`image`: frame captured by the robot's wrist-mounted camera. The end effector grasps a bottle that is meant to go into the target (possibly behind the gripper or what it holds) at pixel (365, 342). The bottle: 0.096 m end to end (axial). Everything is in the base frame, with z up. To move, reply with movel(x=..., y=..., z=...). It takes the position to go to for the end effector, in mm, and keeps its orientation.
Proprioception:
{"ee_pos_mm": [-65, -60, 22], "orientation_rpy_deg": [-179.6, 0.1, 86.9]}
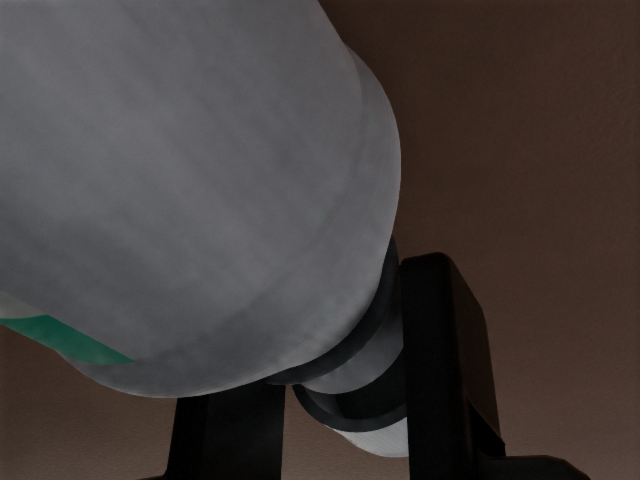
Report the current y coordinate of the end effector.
-60
